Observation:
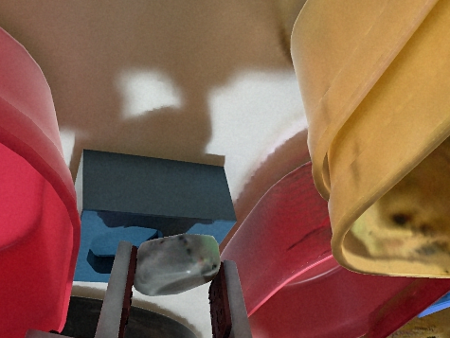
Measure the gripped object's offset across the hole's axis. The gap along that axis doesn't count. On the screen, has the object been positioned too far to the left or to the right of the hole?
It has been positioned too far to the right.
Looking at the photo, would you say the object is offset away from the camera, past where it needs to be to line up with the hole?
No
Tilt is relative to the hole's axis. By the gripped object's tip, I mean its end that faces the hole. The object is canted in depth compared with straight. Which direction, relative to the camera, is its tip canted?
Toward the camera
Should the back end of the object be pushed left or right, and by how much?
Right, 2°
